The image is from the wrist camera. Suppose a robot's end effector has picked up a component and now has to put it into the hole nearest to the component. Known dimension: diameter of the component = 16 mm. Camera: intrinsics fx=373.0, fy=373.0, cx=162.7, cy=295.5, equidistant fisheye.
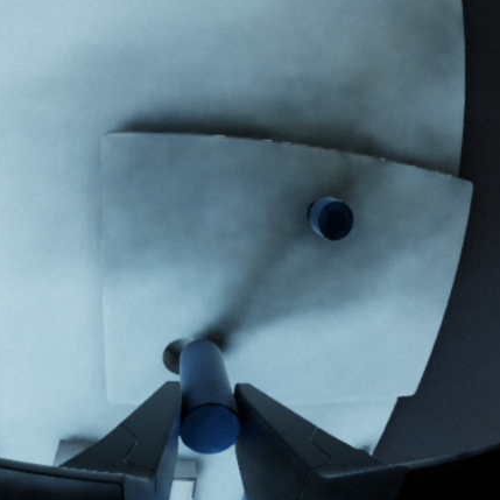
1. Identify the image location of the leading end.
(201,359)

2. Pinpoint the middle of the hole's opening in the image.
(184,357)

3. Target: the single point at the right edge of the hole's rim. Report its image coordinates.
(206,354)

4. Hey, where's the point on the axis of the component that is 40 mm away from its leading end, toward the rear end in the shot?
(208,412)

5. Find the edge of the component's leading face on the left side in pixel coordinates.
(179,361)

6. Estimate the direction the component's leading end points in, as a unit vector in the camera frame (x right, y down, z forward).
[0.04, -0.22, 0.98]

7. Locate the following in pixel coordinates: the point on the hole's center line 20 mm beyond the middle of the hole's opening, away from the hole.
(187,388)

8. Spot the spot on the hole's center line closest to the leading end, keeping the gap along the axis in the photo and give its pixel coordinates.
(185,362)

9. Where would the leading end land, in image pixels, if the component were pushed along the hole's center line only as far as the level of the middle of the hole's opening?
(200,354)

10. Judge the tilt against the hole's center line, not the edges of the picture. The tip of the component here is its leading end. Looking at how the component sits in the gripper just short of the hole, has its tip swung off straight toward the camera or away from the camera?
Its tip has swung 10° away from the camera.

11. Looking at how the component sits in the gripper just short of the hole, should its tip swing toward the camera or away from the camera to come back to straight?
Its tip should swing 10° toward the camera.

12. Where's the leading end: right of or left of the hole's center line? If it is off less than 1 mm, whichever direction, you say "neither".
Right

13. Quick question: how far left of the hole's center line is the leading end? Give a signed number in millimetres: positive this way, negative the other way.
-6.1

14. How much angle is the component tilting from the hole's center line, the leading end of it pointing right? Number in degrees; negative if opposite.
1
